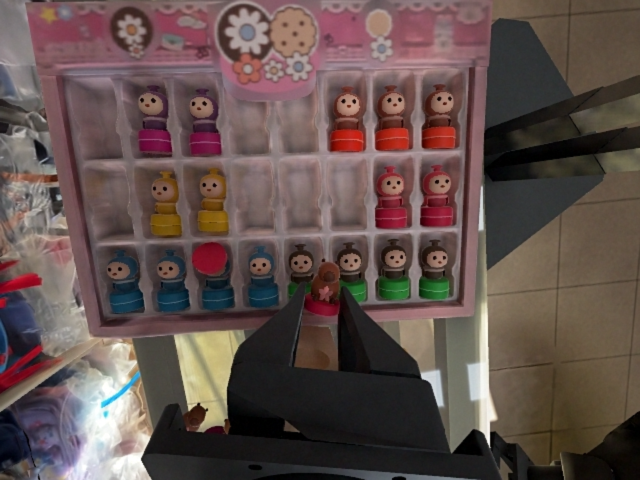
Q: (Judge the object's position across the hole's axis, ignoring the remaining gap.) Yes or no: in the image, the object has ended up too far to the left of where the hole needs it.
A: No
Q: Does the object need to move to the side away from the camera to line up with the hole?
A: Yes
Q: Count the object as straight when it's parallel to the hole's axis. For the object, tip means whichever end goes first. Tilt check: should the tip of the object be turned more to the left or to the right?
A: right
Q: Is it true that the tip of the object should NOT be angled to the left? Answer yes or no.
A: yes
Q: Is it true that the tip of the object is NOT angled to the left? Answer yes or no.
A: no
